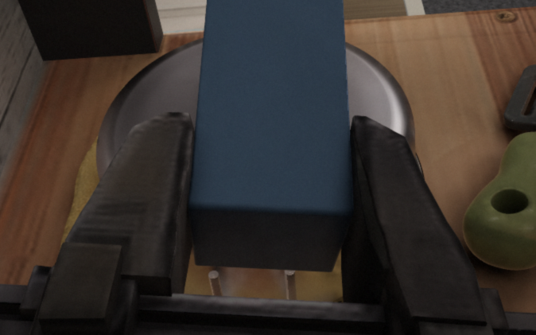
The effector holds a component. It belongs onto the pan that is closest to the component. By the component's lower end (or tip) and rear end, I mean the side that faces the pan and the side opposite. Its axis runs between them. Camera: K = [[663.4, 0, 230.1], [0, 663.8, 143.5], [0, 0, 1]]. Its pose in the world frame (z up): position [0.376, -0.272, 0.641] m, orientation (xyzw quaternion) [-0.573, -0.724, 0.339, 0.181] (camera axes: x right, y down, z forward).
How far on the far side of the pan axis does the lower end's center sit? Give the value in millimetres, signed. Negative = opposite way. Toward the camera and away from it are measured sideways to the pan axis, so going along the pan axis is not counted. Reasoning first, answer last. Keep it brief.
Lower end at [266, 149], pan at [249, 114]
Gap along the axis ≈ 11.8 mm
Pushed straight on, it lands at [270, 181]
Its miss has a component of 69.6 px nearer to the camera
Scale that way ≈ 2.67 px/mm
Offset = 69.6 / 2.67 = 26.1 mm
So: -26.1
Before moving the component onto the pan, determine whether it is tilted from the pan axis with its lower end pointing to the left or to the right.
left
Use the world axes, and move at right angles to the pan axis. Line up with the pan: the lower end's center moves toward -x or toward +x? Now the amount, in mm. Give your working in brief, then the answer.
Move to the right ≈ -3.0 mm, along [-0.34, 0.94, 0.00]
Move further from the camera ≈ 26.1 mm, along [-0.94, -0.34, 0.00]
x: -3.0 × -0.34 + 26.1 × -0.94 = -23.5 mm
So: 23.5 mm -x
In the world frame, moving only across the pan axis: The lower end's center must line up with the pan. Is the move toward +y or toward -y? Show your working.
Move to the right ≈ -3.0 mm, along [-0.34, 0.94, 0.00]
Move further from the camera ≈ 26.1 mm, along [-0.94, -0.34, 0.00]
y: -3.0 × 0.94 + 26.1 × -0.34 = -11.7 mm
So: -y
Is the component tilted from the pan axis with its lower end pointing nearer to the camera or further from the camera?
further
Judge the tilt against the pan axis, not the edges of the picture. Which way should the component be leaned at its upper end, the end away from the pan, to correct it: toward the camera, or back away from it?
Back away from it
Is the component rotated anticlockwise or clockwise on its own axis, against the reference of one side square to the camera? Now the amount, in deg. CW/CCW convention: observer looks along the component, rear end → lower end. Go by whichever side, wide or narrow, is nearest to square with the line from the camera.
4° anticlockwise
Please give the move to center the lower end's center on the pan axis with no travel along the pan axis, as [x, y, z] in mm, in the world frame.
[-23.5, -11.8, 0.0]
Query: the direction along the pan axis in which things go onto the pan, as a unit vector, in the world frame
[0.00, 0.00, -1.00]
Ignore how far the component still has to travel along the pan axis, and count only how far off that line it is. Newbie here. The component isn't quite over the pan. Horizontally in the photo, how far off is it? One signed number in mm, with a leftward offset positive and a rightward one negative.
-3.0 mm
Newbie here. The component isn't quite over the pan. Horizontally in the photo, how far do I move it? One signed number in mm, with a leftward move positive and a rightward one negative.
+3.0 mm
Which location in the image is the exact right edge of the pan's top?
[402, 93]
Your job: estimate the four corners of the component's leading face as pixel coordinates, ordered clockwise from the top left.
[212, 48], [325, 52], [332, 274], [194, 267]
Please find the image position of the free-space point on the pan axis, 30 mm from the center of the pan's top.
[236, 26]
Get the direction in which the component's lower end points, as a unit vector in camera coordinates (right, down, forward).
[-0.01, 0.52, 0.85]
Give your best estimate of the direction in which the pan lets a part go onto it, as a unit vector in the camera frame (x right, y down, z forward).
[0.13, 0.70, 0.70]
